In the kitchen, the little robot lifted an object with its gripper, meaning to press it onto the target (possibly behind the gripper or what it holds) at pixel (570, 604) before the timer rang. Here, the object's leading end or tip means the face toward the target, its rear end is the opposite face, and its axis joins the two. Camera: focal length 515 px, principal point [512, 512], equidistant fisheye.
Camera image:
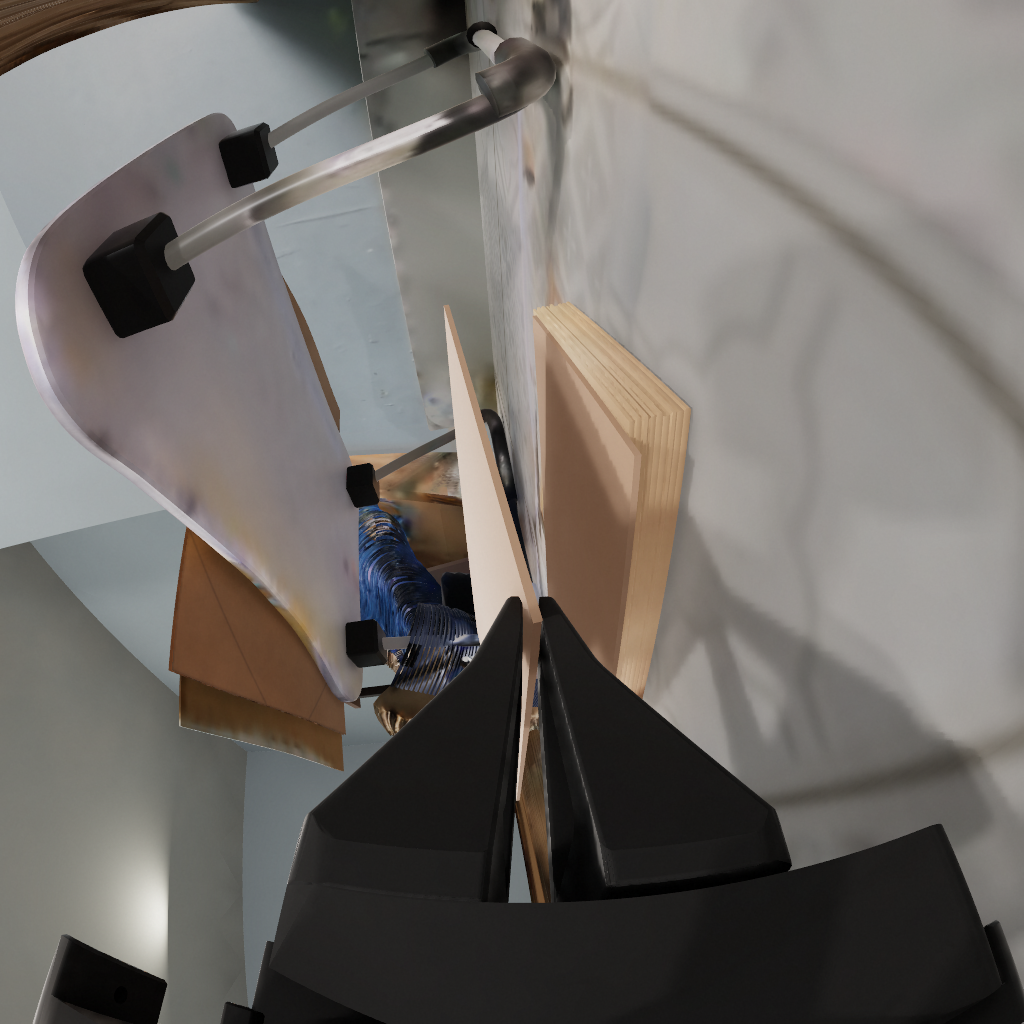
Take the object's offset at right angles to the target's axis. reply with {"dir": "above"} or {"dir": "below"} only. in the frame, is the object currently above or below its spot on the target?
{"dir": "below"}

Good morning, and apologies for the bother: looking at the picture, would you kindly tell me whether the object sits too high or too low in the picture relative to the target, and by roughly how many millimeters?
Too low, by 5 mm

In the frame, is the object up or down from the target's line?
It's down from the line in the frame.

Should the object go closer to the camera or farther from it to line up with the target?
Farther

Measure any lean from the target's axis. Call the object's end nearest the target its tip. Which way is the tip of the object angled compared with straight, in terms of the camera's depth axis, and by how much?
Away from the camera, 4.0°

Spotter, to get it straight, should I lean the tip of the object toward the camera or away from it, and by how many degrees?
Toward the camera, 4.0°

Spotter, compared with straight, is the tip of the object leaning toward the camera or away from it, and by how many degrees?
Away from the camera, 4.0°
